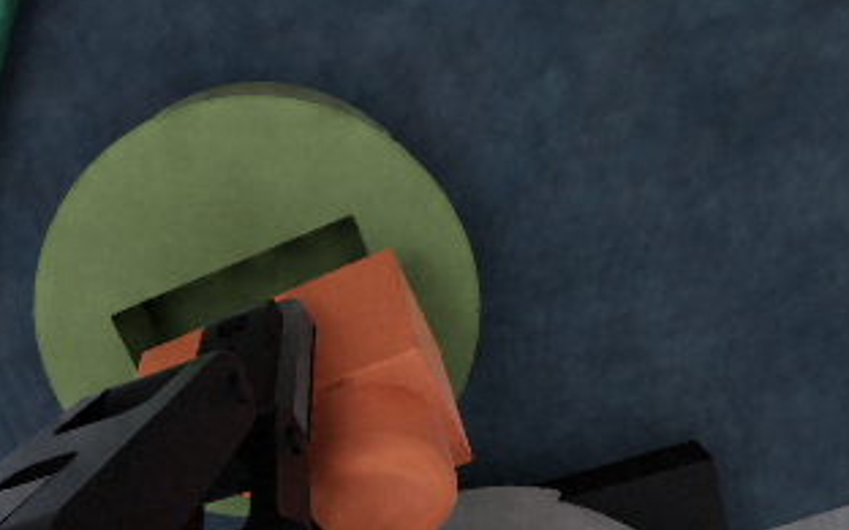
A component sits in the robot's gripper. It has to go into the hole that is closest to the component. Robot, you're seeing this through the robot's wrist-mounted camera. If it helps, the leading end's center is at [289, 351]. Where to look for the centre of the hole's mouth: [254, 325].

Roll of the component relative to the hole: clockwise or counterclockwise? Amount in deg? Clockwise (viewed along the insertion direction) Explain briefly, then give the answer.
Across its leading end, its midline runs from [172, 398] to [416, 299]
Matched to the hole, that would run from [169, 393] to [418, 305]
So it's rolled about 3° counterclockwise
=> counterclockwise, 3°
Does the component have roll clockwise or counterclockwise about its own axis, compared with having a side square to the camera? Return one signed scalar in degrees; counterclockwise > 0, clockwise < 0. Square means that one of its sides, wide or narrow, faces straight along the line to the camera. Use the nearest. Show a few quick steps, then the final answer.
Across its leading end, its midline runs from [172, 398] to [416, 299]
Square to the camera, that would run from [154, 357] to [425, 345]
So it's rolled about 24° counterclockwise
=> 24
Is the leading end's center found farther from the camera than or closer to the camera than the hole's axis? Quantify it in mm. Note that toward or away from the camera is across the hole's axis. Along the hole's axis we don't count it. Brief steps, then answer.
Leading end at [289, 351], hole at [254, 325]
Gap along the axis ≈ 14.2 mm
Pushed straight in, it lands at [288, 330]
Its miss has a component of 4.0 px farther from the camera
Scale that way ≈ 3.73 px/mm
Offset = 4.0 / 3.73 = 1.1 mm
=> farther, 1.1 mm
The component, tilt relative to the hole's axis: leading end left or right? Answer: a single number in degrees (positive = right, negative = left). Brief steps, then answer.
Leading end at [289, 351]
10 mm back along its center line: [290, 377]
If it were straight, that would be at [289, 367]
The difference has a component of 1.4 px right
At about 4.45 px/mm, that's 1.4 / 4.45 = 0.3 mm
Its rear end leans asin(0.3 / 10) = 2° that way, so its leading end points left
=> -2
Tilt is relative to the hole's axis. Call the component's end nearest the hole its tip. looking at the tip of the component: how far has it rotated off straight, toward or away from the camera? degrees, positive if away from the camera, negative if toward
-14°
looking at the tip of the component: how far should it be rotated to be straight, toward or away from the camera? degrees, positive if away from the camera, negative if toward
+14°
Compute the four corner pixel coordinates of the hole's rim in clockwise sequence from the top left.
[108, 316], [352, 213], [402, 334], [166, 427]
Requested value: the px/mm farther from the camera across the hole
3.7
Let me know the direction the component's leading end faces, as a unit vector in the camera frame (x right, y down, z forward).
[0.01, -0.55, 0.84]
